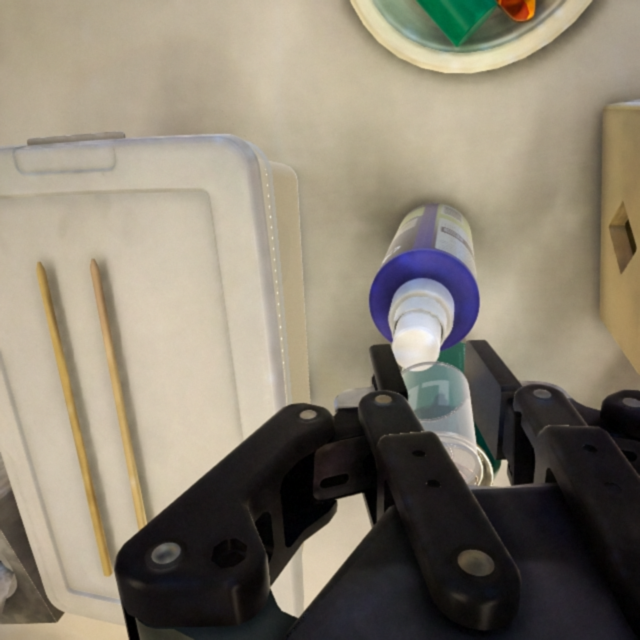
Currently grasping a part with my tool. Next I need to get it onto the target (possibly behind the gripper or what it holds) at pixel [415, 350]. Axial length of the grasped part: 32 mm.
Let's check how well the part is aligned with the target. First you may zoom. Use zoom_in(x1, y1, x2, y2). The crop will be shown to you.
zoom_in(350, 290, 530, 470)
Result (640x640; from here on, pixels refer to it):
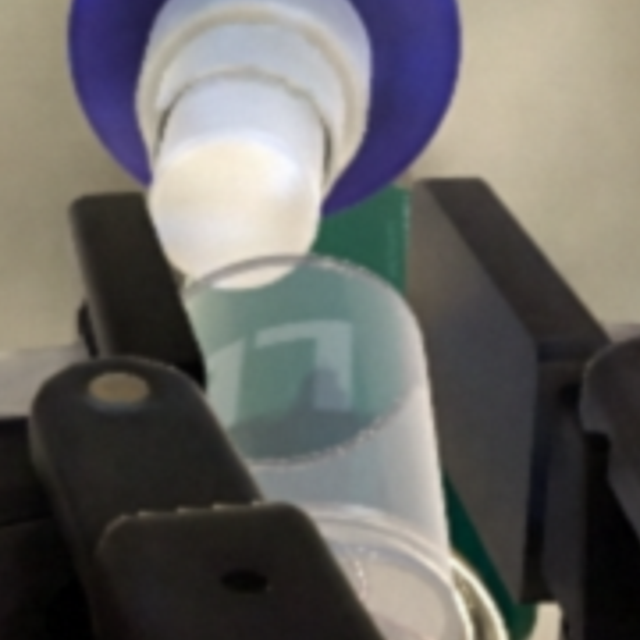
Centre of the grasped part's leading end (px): (278, 362)
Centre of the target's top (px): (231, 216)
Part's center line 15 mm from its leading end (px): (304, 481)
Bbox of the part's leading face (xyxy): [136, 251, 421, 465]
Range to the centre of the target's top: 19.7 cm
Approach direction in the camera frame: [0.23, -0.36, 0.90]
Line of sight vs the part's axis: 42.6 degrees
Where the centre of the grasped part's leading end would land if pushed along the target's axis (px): (289, 242)
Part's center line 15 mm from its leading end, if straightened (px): (270, 449)
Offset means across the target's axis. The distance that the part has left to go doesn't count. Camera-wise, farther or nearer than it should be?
Farther
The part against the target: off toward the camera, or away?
away
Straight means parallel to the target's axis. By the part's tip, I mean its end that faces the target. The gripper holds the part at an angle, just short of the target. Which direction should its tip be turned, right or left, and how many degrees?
Right, 12.3 degrees
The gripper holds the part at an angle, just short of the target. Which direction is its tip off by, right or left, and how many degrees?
Left, 12.3 degrees
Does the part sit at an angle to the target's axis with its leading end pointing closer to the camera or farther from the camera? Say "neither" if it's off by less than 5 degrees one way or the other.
Closer
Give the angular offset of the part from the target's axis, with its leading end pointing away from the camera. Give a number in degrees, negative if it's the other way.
-11.7
